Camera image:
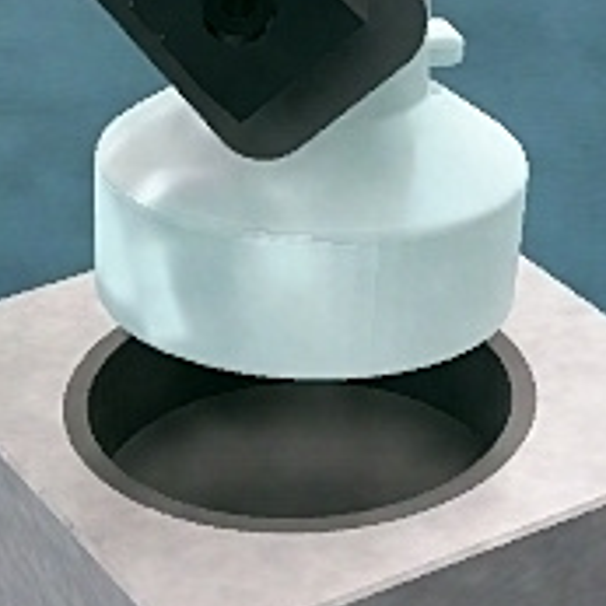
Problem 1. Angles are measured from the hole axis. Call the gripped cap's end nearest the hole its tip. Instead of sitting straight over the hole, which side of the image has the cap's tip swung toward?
Left
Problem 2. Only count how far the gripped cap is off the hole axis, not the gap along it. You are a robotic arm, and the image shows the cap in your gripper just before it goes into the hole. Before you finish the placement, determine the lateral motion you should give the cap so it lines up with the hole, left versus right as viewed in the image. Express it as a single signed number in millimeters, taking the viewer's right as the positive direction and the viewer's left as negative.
-0.7 mm
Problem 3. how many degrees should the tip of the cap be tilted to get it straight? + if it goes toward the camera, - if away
-6°
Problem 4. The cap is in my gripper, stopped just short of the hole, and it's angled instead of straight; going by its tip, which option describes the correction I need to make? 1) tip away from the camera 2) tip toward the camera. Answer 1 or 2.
1
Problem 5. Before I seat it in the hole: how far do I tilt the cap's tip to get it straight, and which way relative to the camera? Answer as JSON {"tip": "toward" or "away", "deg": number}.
{"tip": "away", "deg": 6}
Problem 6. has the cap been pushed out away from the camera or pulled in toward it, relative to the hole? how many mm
pushed out away from the camera, 2.2 mm
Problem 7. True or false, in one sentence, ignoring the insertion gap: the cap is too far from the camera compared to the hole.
True, it is too far from the camera.
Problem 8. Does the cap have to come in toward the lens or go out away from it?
in
